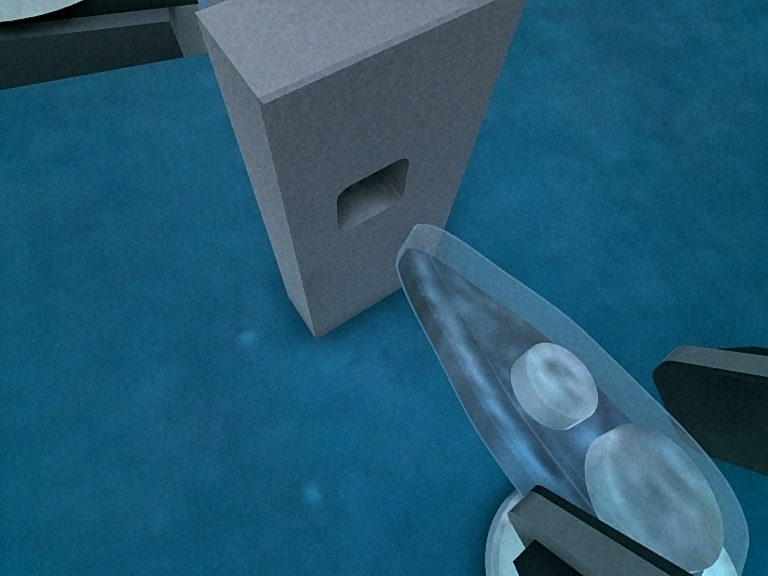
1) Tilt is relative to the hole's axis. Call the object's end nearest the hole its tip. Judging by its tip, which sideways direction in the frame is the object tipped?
Left
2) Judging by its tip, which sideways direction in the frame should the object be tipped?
Right
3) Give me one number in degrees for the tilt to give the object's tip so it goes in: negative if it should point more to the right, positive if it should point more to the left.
-4°
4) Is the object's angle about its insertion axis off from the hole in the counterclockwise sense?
No.
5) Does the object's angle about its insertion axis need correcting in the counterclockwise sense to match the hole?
Yes.
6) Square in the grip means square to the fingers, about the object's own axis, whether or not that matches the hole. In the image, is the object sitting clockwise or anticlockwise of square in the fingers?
clockwise
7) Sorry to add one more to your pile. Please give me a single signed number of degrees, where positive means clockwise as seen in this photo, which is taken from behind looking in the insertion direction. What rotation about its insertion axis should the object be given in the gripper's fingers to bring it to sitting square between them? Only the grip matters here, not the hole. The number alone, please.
-22
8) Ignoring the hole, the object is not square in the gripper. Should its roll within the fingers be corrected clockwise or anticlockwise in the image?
Anticlockwise
